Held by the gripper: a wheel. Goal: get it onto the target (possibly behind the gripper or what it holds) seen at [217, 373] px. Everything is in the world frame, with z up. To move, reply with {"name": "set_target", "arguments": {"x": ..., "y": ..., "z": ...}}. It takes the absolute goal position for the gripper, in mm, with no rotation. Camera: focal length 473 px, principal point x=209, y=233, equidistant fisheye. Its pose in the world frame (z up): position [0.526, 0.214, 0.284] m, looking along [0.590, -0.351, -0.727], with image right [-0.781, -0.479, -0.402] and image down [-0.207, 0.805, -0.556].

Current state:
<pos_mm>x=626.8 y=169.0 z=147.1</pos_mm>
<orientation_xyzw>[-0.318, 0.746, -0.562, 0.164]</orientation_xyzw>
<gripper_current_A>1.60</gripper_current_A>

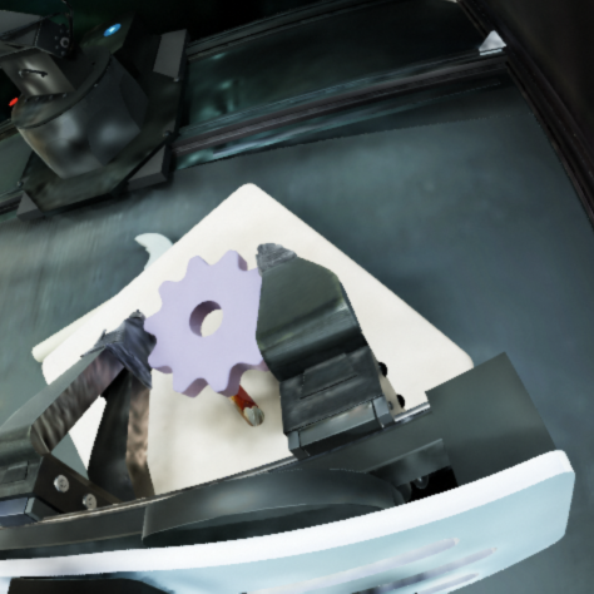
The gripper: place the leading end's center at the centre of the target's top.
{"name": "set_target", "arguments": {"x": 635.4, "y": 180.6, "z": 115.8}}
